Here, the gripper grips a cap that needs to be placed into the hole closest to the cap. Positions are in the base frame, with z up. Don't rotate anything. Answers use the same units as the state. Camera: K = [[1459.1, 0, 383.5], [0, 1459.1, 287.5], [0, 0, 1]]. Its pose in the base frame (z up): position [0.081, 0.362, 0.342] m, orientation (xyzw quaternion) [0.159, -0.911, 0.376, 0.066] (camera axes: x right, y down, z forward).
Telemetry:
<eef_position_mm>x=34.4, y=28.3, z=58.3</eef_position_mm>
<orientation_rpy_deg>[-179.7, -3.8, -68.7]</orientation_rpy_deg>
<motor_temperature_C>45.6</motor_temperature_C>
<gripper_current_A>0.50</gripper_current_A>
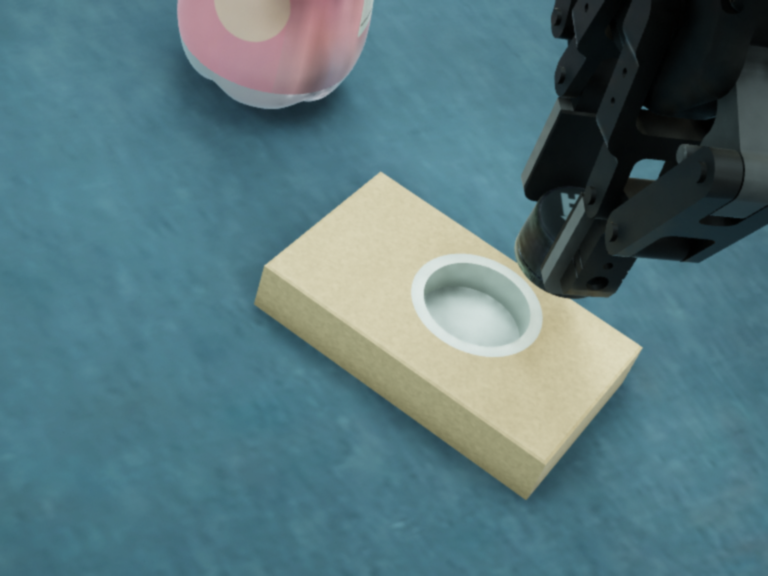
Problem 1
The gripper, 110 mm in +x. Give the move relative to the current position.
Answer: x=110.0, y=0.0, z=0.0
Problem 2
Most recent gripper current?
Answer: 0.50 A
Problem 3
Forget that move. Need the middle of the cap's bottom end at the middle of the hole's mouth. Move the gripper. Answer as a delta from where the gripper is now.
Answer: x=19.1, y=7.4, z=-22.8
